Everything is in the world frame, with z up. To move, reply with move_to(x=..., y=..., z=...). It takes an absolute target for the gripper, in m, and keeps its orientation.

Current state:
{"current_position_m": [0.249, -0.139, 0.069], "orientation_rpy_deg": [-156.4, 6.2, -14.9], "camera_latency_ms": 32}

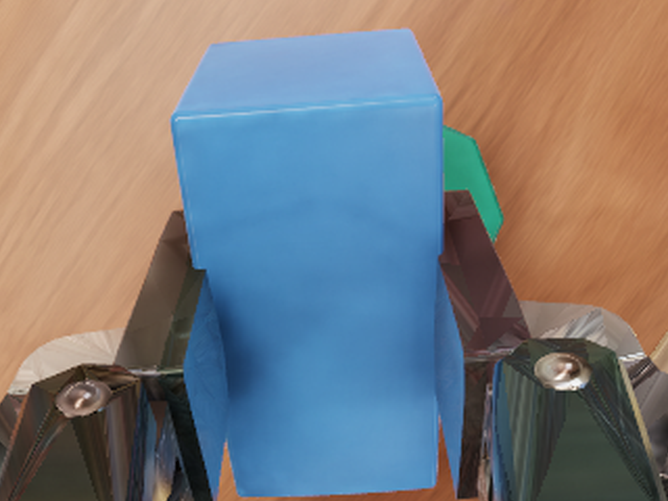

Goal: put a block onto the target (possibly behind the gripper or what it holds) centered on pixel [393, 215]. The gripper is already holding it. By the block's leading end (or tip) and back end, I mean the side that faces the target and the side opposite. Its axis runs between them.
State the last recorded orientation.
[-156.4, 6.2, -14.9]
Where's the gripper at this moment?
[0.249, -0.139, 0.069]
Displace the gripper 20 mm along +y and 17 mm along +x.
move_to(x=0.266, y=-0.119, z=0.069)
